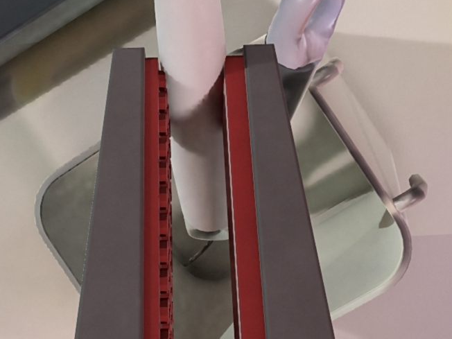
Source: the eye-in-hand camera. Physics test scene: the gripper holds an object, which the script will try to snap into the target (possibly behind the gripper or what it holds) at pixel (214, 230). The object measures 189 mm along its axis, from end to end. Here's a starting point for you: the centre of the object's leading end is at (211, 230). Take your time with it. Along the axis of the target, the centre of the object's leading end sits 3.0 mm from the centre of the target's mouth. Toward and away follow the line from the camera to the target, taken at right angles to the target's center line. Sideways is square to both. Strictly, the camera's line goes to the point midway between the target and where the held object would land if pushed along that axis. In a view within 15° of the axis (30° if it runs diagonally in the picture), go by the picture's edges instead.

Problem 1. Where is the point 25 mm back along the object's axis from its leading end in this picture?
(208, 204)
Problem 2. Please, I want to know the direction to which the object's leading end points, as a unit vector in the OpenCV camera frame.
[0.01, 0.44, 0.90]
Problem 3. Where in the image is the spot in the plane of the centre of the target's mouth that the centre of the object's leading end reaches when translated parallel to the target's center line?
(213, 226)
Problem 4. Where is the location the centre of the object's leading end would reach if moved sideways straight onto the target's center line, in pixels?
(212, 234)
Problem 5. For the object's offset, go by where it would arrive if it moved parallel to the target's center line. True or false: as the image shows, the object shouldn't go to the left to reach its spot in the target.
True
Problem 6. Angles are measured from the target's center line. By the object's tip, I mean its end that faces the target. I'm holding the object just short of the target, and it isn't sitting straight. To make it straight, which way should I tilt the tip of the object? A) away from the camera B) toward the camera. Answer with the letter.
B
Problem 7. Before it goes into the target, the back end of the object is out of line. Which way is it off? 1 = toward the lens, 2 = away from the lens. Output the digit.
1
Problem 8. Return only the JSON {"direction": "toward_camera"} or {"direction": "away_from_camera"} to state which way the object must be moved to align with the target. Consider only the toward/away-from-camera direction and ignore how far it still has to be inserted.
{"direction": "away_from_camera"}
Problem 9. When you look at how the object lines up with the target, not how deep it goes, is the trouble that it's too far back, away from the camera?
No
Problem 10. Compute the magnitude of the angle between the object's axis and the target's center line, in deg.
36
